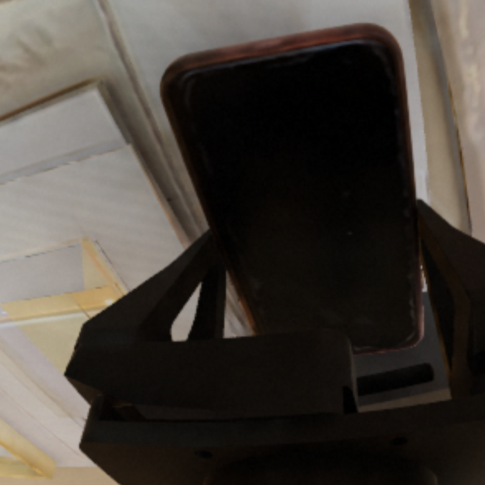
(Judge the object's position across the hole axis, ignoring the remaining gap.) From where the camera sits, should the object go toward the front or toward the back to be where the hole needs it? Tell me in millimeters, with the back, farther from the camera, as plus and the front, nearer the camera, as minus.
-8.7 mm
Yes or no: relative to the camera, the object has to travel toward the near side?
Yes
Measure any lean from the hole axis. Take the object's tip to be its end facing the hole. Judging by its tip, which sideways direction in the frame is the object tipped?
Left
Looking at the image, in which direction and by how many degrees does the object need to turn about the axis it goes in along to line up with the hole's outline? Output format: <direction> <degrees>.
counterclockwise 3.0
